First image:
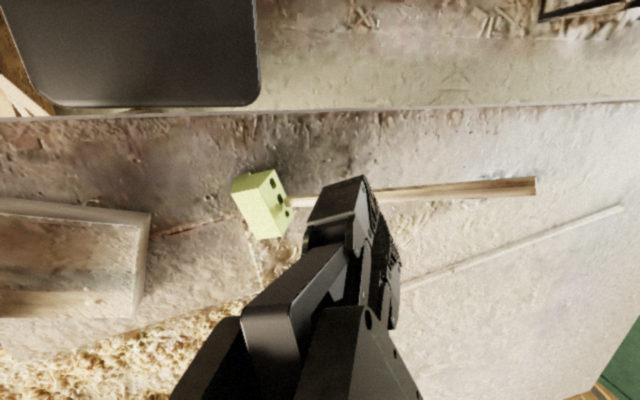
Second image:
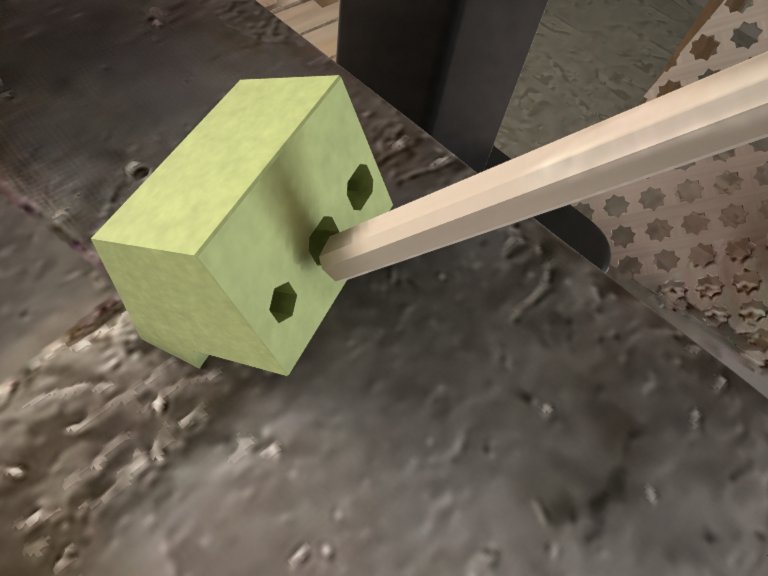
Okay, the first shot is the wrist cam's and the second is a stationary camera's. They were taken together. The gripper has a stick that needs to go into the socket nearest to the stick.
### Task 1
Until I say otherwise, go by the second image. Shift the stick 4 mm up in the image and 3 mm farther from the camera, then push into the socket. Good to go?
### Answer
No. Tilt the stick's rear end 20° down in the image and 14° farther from the camera, pivoting on its leading end. Then make that move, and push it straight in.

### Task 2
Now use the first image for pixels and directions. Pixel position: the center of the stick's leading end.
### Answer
[287, 202]

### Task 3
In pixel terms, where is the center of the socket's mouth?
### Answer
[280, 199]

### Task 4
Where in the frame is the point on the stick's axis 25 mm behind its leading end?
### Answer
[303, 201]

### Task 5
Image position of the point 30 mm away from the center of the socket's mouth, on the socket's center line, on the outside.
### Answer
[306, 194]

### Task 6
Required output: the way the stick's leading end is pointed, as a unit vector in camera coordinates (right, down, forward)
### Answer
[-0.72, 0.05, 0.70]

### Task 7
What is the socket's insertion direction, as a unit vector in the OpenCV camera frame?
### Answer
[-0.92, 0.17, 0.35]

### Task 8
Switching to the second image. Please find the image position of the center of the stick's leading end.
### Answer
[337, 258]

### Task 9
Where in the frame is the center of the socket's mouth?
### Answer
[324, 240]

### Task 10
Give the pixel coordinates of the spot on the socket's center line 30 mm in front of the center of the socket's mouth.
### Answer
[437, 255]

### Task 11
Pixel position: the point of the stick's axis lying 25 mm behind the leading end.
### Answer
[418, 227]

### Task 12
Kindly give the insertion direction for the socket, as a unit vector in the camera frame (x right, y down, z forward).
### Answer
[-0.85, -0.14, 0.51]

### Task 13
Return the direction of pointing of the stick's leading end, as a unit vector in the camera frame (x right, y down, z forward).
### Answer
[-0.71, 0.22, 0.67]

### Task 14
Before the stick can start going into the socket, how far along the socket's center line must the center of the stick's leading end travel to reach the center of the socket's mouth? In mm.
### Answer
7 mm

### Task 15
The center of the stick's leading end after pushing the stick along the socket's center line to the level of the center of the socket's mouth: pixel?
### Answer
[314, 255]

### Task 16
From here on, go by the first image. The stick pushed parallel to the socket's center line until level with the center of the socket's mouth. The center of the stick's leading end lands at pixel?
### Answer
[281, 203]

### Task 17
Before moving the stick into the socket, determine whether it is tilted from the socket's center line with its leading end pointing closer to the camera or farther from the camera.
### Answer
farther

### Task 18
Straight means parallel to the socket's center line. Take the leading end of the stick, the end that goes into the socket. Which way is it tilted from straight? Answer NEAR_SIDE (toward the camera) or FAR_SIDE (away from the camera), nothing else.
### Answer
FAR_SIDE
